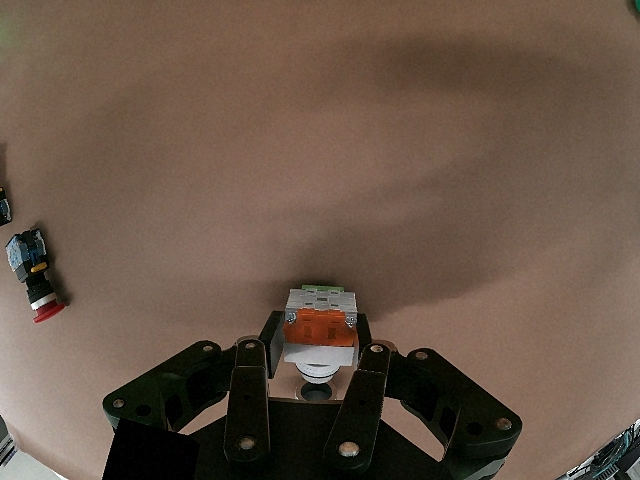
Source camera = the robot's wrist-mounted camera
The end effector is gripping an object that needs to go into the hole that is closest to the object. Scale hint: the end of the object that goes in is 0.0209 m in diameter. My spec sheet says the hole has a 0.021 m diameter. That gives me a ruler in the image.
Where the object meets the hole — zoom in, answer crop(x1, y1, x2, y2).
crop(230, 270, 440, 480)
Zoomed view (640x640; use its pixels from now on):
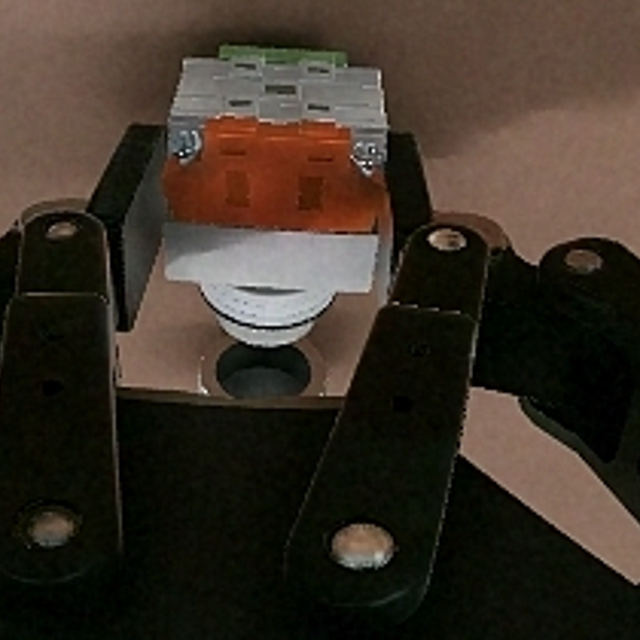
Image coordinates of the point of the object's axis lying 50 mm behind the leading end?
[279, 113]
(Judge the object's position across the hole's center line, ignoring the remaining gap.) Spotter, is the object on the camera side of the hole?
Yes
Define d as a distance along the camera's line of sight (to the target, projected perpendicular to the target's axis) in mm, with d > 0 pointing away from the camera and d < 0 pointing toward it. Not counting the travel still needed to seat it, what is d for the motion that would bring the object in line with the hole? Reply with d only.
1.8
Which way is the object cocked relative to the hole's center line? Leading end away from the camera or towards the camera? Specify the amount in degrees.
away, 4 deg
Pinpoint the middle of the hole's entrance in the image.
[263, 370]
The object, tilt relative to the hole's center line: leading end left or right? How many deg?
left, 1 deg
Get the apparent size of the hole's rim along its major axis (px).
96 px
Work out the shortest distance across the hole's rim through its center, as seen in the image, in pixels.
67 px
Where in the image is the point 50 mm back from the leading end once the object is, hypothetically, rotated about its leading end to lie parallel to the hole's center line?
[276, 102]
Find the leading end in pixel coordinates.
[266, 309]
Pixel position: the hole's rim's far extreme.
[265, 337]
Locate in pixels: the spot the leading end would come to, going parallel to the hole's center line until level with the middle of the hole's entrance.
[263, 376]
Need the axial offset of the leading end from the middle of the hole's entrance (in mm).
21.1 mm
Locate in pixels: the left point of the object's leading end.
[215, 306]
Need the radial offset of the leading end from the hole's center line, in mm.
1.8 mm
